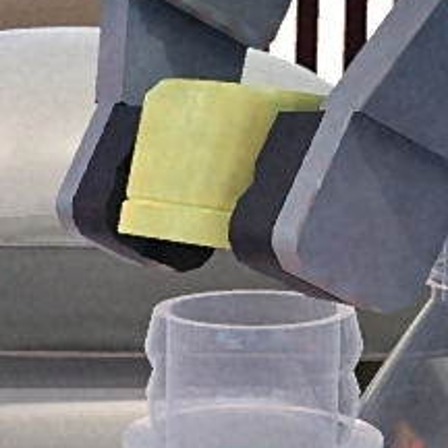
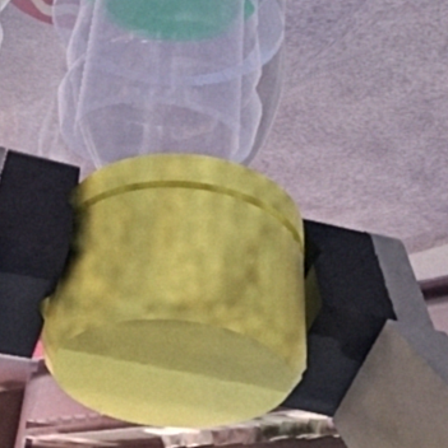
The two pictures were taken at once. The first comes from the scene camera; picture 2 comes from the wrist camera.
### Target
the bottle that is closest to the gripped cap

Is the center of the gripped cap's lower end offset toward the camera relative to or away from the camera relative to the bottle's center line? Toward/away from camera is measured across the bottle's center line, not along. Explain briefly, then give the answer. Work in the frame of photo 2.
Photo 2: leading end at [183, 227], bottle at [156, 140]
Photo 1: leading end at [243, 250], bottle at [253, 308]
Let g be the gap along the axis, d the offset away from photo 2's camera, and s the offset to the right in photo 2
s ≈ 4.5 mm
In photo 2 it looks 10.7 mm out along the axis: 0.91 g + 0.41 d - 0.01 s = 10.7
In photo 1 it looks -1.3 mm across the axis (right is positive): -0.71 d + 0.7 s = -1.3
Solving: g = 9.0 mm, d = 6.3 mm
=> Away
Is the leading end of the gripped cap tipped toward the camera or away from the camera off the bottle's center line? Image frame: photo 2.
Away
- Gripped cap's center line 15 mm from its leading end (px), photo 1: [265, 131]
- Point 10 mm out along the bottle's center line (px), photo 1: [254, 232]
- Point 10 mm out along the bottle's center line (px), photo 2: [148, 215]
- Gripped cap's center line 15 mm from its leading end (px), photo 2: [174, 340]
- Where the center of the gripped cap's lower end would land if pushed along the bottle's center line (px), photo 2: [188, 162]
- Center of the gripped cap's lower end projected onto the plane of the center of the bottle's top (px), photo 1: [242, 320]
